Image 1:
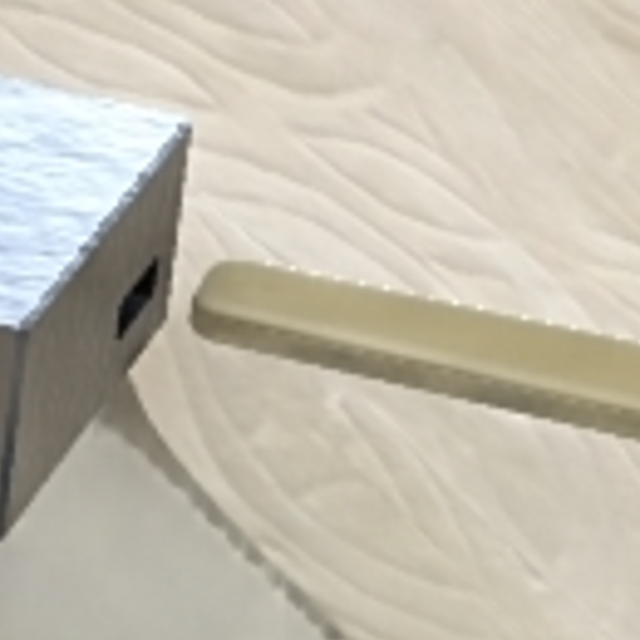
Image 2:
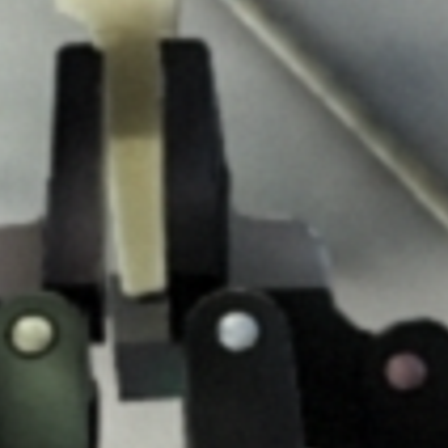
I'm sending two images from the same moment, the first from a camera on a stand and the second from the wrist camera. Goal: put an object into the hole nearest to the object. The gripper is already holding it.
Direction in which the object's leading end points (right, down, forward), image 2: [0.01, 0.62, 0.79]
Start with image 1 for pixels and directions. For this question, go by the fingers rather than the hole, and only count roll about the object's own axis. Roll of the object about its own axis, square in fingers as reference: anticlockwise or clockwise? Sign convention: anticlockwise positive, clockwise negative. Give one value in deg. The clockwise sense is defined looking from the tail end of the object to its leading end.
11
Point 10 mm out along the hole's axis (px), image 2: (162, 274)
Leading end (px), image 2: (144, 288)
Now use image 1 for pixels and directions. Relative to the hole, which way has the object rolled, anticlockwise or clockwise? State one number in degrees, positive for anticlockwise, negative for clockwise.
8
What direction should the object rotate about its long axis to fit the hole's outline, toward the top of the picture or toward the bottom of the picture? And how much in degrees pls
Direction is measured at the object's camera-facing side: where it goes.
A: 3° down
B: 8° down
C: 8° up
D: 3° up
C
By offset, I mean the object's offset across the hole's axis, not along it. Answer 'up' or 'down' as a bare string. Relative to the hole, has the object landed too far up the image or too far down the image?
up
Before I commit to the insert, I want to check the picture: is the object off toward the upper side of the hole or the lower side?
It's off toward the upper side in the picture.
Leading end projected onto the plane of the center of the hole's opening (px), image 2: (145, 296)
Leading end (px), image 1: (198, 293)
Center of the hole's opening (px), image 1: (137, 298)
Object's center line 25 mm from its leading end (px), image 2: (142, 229)
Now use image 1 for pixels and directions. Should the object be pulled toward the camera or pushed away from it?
pulled
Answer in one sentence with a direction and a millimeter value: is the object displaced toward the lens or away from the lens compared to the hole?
It is displaced 3 mm away from the lens.
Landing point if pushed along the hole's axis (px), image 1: (150, 282)
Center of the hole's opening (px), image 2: (162, 295)
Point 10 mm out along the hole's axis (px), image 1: (271, 328)
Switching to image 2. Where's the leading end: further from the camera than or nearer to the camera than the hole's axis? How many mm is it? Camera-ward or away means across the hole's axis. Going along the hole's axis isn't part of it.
0 mm
